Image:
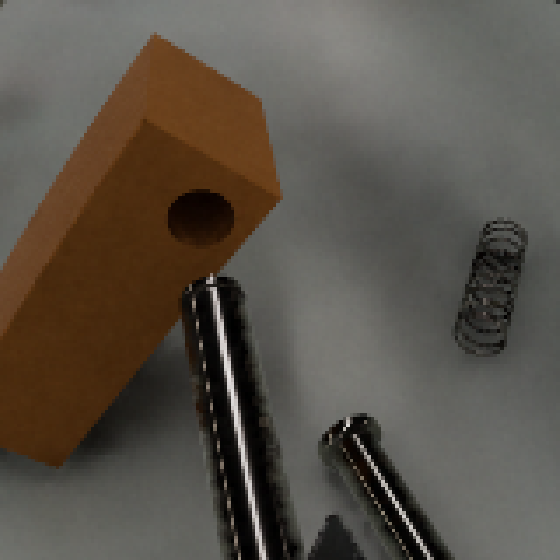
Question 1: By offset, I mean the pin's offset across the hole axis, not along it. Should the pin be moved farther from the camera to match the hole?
No
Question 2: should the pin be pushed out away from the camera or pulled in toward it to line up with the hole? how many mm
pulled in toward the camera, 1.9 mm
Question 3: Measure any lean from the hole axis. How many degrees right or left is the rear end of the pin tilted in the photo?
5° right.
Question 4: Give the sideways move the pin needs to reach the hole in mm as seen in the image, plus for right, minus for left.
-1.3 mm
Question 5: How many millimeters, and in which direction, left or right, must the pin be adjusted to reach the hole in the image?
1.3 mm, left
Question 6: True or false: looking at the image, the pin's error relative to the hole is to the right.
True
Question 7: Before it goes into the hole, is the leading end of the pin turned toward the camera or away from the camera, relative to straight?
toward
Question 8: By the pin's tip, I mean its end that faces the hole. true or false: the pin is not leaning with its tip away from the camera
true
